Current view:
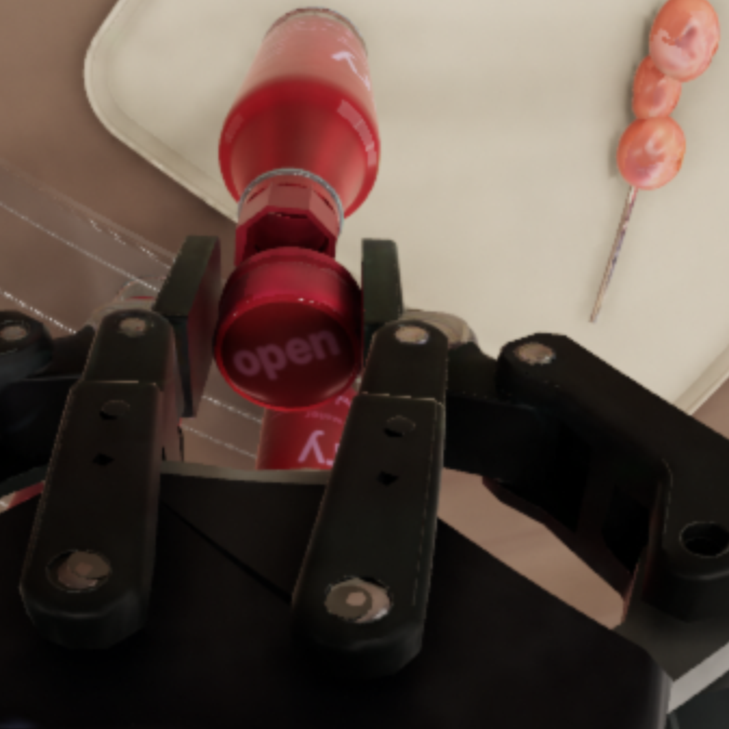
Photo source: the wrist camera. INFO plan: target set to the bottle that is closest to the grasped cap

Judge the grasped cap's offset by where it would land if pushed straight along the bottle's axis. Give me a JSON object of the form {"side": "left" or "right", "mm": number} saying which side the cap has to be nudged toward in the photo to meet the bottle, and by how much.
{"side": "left", "mm": 3.1}

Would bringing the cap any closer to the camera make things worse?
No
